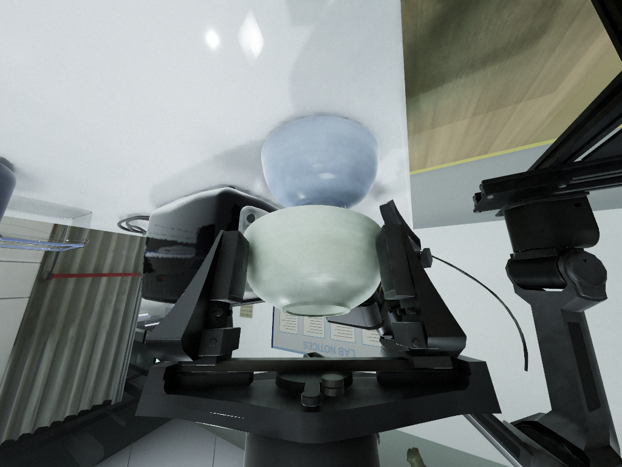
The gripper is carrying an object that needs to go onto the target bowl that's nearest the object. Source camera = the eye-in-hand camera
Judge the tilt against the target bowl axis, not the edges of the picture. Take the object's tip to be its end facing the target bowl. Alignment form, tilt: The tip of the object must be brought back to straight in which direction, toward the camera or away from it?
The tip must be brought back 19° toward the camera.
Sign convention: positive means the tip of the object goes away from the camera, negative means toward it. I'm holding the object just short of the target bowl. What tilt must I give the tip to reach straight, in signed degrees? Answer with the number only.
-19
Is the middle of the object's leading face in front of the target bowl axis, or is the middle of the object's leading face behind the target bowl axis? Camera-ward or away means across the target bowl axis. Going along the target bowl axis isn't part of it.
in front
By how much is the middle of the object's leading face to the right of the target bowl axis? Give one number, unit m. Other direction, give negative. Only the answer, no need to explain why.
-0.0072
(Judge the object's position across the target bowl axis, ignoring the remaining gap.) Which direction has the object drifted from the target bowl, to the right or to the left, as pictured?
It has drifted to the left.
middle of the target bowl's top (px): [320, 210]
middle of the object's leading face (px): [314, 249]
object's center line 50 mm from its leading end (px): [315, 303]
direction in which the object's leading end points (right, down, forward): [-0.01, -0.84, 0.54]
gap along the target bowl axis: 0.0449 m
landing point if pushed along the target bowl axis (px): [313, 205]
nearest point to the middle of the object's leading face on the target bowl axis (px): [321, 251]
